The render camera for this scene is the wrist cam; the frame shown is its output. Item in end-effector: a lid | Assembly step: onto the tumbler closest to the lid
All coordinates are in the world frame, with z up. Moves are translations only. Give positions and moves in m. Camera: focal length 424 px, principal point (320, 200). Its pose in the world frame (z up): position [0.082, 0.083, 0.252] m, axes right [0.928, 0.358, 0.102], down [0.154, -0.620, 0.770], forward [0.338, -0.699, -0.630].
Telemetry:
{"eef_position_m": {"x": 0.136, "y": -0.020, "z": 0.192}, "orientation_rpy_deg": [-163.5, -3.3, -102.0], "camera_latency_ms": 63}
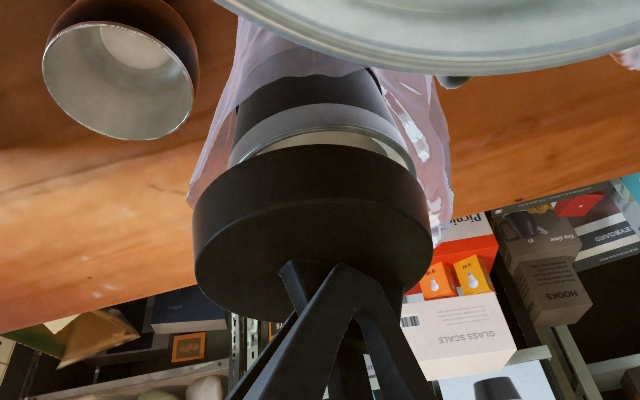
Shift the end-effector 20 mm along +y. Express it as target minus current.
{"x": 0.000, "y": 0.020, "z": 0.000}
